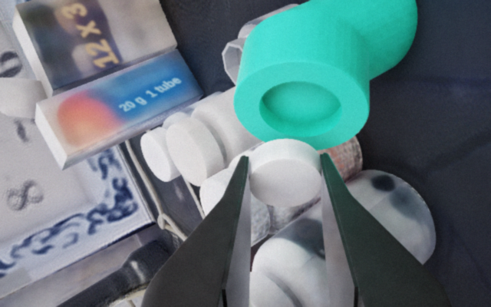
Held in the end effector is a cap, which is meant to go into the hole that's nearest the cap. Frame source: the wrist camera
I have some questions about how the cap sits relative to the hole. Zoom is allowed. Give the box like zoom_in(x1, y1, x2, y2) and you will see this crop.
zoom_in(230, 70, 430, 270)
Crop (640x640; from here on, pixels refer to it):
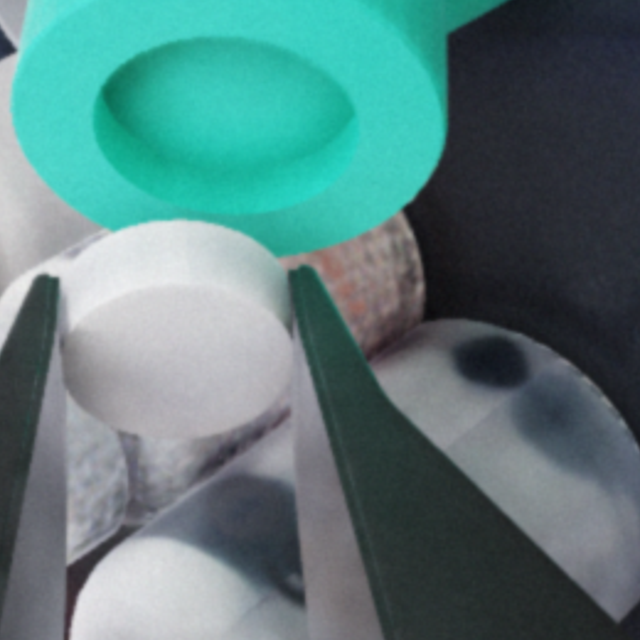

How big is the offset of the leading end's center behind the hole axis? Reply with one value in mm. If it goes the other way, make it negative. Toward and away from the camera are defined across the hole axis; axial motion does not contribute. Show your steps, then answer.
Leading end at (173, 294), hole at (224, 130)
Gap along the axis ≈ 11.4 mm
Pushed straight in, it lands at (181, 217)
Its miss has a component of 90.7 px away from the viewer
Scale that way ≈ 5.53 px/mm
Offset = 90.7 / 5.53 = 16.4 mm
So: +16.4

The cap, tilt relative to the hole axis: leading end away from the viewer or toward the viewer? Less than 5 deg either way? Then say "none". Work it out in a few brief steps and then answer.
If it were straight, the cap would be seen about 54° from end-on
It's seen about 47° from end-on
Its back end leans 54 - 47 = 7° toward the viewer, so its leading end points away from the viewer
So: away

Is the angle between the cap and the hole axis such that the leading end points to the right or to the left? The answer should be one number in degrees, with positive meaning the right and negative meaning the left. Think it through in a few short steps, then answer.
Leading end at (173, 294)
10 mm back along its center line: (176, 359)
If it were straight, that would be at (165, 366)
The difference has a component of 10.3 px to the right
At about 8.97 px/mm, that's 10.3 / 8.97 = 1.1 mm
Its back end leans asin(1.1 / 10) = 6° that way, so its leading end points to the left
So: -6

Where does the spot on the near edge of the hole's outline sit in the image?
(235, 37)

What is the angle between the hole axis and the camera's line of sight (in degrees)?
49 deg

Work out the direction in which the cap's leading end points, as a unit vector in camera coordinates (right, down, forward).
[0.01, -0.72, 0.70]
